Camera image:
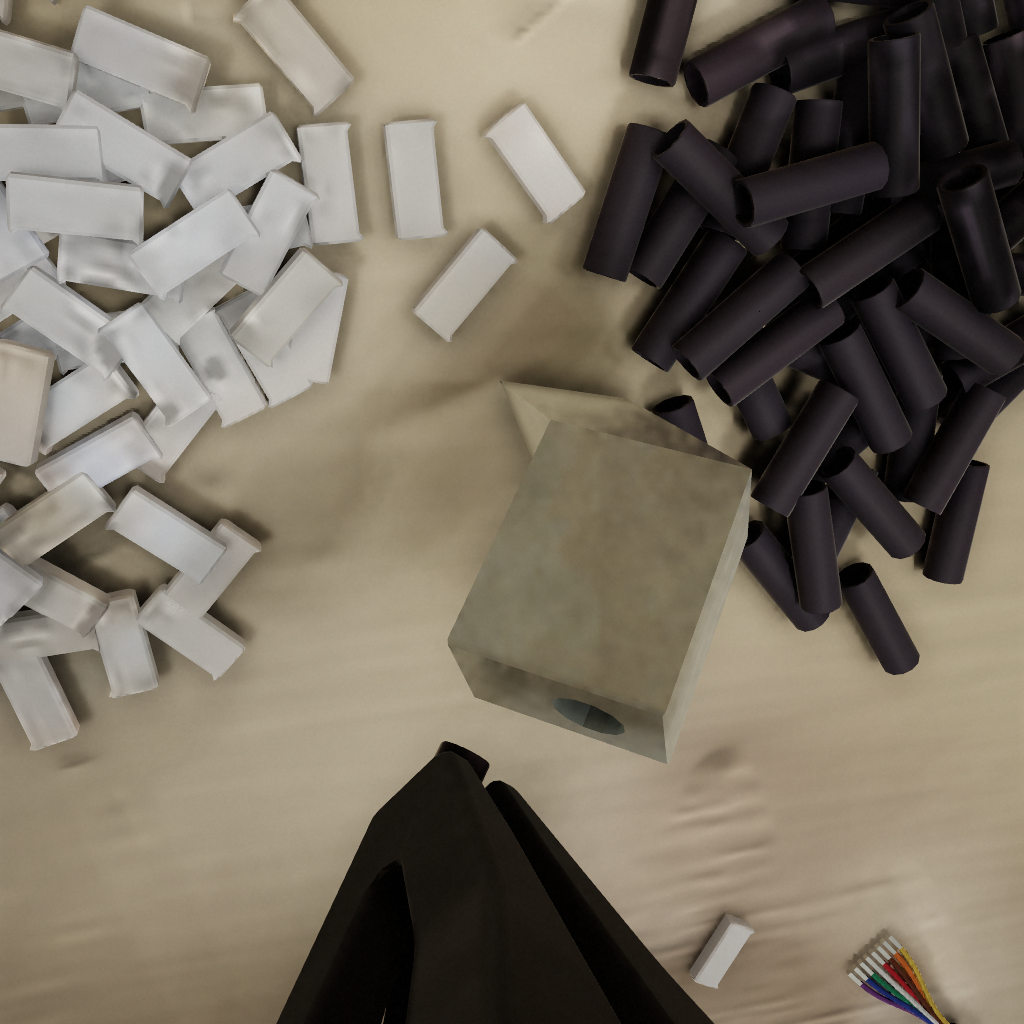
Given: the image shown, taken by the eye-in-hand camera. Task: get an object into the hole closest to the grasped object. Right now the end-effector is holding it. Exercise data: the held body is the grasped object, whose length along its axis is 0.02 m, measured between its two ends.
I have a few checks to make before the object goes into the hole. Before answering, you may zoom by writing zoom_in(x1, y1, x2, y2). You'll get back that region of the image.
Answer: zoom_in(310, 520, 690, 900)
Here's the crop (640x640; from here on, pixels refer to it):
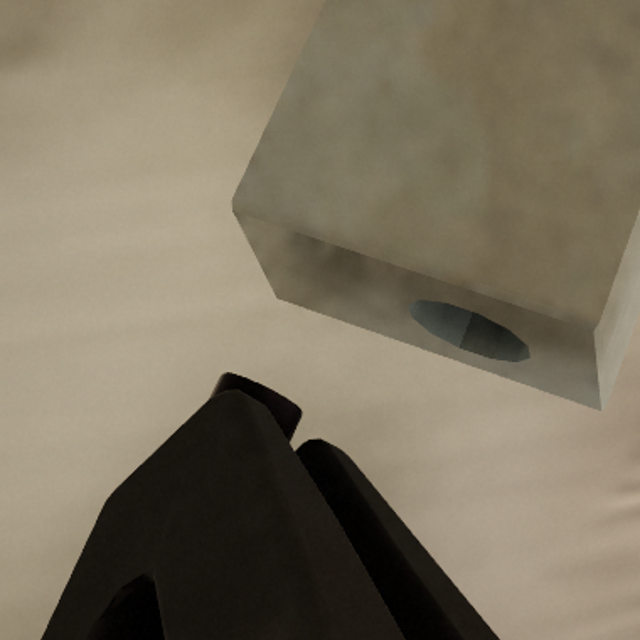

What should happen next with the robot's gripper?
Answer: Swing the object's rear end 2 deg to the right and 4 deg toward the viewer, pivoting on its leading end. Move the object 1.1 cm to the right and 1.5 cm toward the viewer. Then push it straight in.

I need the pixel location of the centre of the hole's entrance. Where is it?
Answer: [468, 331]

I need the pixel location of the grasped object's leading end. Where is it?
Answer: [262, 392]

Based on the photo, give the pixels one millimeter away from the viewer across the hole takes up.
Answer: 4.5

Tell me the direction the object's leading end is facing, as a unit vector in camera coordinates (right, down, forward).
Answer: [0.42, -0.83, 0.36]

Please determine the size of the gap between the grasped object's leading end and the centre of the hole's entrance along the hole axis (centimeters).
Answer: 0.6 cm

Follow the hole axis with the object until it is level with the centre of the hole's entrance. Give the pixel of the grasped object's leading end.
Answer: [293, 322]

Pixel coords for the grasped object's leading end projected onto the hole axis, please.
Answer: [437, 410]
